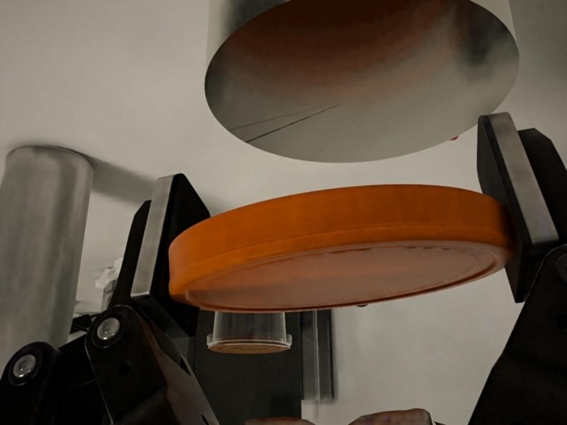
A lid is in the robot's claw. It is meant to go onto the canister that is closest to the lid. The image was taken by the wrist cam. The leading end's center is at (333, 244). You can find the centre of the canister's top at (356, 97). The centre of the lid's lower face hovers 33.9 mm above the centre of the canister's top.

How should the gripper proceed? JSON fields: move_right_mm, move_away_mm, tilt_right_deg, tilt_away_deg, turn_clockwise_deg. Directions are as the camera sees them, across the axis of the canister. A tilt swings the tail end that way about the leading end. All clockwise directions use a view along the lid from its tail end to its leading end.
{"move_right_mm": 7.1, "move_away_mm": -9.1, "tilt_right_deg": -5, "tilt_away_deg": -2, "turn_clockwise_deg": 0}
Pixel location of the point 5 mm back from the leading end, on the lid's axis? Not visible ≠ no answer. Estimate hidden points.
(336, 265)
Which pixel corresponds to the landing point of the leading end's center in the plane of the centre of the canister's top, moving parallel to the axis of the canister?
(328, 119)
